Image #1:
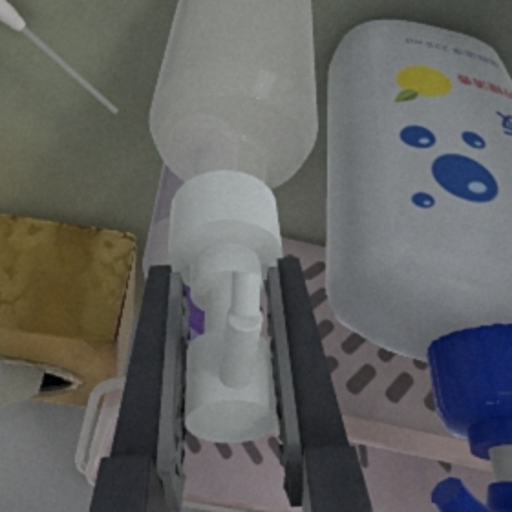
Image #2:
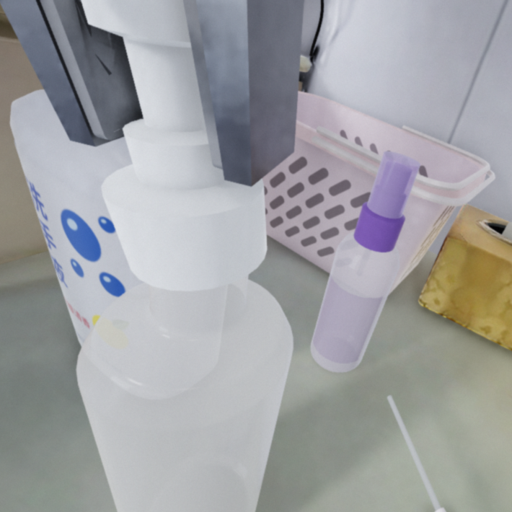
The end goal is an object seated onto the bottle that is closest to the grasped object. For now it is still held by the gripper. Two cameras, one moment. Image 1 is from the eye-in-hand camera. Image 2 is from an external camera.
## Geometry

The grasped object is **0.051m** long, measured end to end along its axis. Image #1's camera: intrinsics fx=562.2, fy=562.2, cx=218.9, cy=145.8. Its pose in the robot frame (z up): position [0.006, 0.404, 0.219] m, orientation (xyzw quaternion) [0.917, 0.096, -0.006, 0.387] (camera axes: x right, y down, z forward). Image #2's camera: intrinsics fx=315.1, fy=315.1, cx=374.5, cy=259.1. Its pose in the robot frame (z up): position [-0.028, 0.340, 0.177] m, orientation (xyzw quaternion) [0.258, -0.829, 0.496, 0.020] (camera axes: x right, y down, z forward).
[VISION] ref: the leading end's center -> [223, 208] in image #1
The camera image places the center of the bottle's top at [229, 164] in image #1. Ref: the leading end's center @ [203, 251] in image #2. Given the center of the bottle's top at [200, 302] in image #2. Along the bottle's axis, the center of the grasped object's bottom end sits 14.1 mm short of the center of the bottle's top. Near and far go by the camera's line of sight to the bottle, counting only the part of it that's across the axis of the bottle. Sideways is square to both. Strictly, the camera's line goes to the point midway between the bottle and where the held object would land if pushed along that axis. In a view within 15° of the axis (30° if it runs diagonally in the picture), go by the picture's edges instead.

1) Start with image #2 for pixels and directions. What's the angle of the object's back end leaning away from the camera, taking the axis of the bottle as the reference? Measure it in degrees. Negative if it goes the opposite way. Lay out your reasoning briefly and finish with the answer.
If it were straight, the object would be seen about 56° from end-on
It's seen about 54° from end-on
Its back end leans 56 - 54 = 2° nearer to the camera, so its leading end points further from the camera
Answer: -2

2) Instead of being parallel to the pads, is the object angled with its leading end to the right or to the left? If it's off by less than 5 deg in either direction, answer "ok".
ok

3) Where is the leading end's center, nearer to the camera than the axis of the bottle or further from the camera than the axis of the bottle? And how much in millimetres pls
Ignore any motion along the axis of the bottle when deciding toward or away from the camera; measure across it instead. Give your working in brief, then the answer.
Image #2: leading end at [203, 251], bottle at [200, 302]
Image #1: leading end at [223, 208], bottle at [229, 164]
Let g be the gap along the axis, d the offset away from image #2's camera, and s the offset to the right in image #2
s ≈ 0.5 mm
In image #2 it looks 10.5 mm out along the axis: 0.74 g + 0.68 d = 10.5
In image #1 it looks -0.3 mm across the axis (right is positive): 0.67 d - 0.74 s = -0.3
Solving: g = 14.1 mm, d = 0.1 mm
Answer: 0.1 mm further

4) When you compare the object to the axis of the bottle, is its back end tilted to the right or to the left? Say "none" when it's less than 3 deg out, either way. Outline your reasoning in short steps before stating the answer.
Leading end at [203, 251]
30 mm back along its center line: [165, 92]
If it were straight, that would be at [206, 96]
The difference has a component of 41.1 px to the left
At about 7.72 px/mm, that's 41.1 / 7.72 = 5.3 mm
Its back end leans asin(5.3 / 30) = 10° that way, so its leading end points to the right
Answer: Left

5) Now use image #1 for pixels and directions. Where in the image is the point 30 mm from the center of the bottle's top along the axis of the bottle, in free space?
[219, 264]

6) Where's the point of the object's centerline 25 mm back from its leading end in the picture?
[227, 293]

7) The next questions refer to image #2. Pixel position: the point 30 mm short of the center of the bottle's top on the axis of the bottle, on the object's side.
[202, 179]

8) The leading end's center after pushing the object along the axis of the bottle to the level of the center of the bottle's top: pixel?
[203, 302]

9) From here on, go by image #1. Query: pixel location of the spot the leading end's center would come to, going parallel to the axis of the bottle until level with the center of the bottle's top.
[227, 164]

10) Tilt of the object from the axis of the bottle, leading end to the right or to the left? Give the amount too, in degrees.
6 deg left

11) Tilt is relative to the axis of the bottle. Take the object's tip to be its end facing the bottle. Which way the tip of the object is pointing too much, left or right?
It points too much to the left.

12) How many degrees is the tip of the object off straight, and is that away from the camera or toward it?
9°, away from the camera

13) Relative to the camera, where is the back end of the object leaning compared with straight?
Toward the camera
